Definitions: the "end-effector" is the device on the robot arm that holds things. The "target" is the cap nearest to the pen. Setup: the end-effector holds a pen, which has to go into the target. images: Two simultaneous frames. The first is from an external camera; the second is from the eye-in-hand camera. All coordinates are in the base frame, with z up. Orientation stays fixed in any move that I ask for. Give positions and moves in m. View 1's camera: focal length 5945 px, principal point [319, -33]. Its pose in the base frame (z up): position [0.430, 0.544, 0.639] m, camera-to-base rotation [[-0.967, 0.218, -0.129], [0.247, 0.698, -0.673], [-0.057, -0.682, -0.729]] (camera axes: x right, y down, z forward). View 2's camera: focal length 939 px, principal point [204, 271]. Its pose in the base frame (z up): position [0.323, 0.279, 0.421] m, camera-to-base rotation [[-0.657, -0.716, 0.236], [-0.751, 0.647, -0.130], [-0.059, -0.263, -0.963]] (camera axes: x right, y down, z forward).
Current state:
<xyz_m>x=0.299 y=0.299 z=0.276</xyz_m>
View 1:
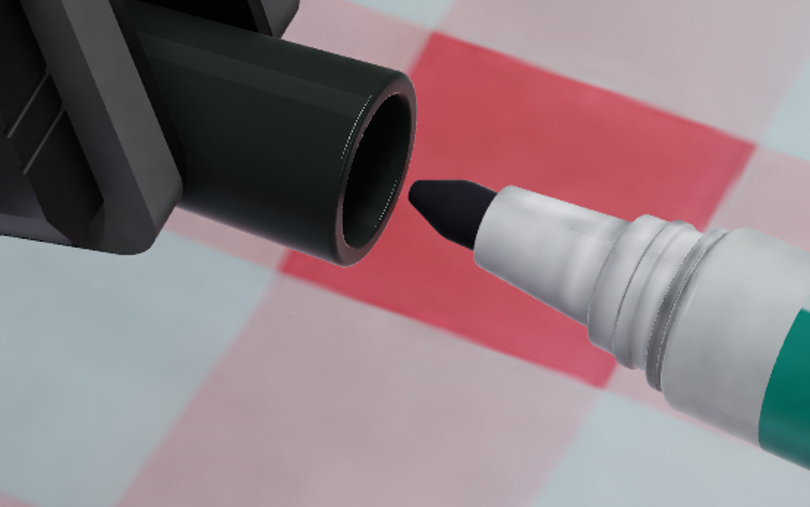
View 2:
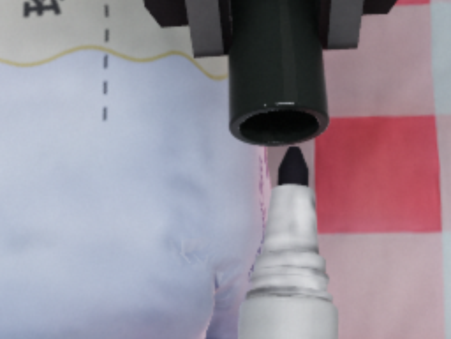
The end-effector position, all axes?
x=0.299 y=0.299 z=0.276
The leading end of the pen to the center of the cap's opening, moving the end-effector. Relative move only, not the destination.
x=0.003 y=0.001 z=0.004
